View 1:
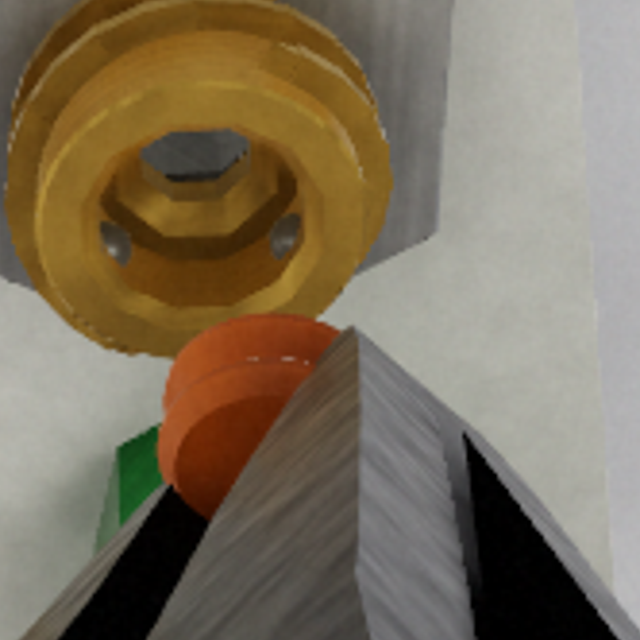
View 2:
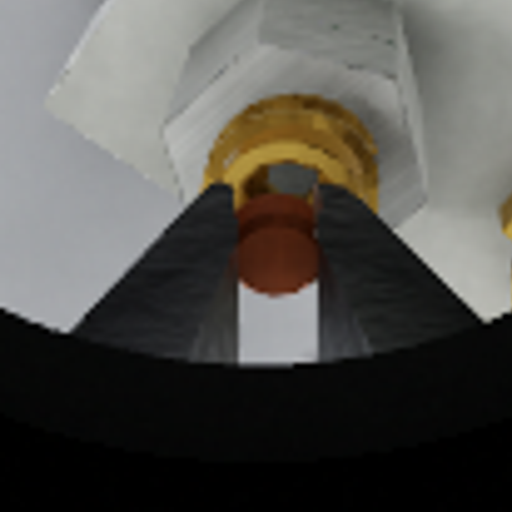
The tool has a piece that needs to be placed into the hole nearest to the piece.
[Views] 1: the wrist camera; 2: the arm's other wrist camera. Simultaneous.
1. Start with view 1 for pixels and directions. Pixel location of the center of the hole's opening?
[202, 230]
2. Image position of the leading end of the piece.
[274, 387]
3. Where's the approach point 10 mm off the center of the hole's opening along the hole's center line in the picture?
[212, 329]
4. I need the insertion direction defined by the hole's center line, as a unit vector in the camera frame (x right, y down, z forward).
[-0.06, -0.56, 0.83]
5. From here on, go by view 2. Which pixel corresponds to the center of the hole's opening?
[288, 210]
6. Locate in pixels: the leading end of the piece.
[276, 229]
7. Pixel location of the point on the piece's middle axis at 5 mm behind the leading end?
[276, 252]
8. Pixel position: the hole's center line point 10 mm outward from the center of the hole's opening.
[282, 247]
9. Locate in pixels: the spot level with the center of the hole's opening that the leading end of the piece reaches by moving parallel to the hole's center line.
[283, 183]
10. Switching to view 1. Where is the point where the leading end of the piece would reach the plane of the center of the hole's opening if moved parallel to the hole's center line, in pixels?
[256, 260]
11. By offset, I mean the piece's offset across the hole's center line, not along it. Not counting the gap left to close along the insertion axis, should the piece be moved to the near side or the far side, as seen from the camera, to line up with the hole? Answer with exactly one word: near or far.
near
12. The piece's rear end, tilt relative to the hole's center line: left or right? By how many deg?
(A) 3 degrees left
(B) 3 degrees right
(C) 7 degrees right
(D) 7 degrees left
D
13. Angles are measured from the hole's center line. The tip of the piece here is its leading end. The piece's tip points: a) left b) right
b
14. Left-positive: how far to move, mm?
3 mm
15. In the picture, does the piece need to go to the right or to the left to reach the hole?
It needs to go to the left.
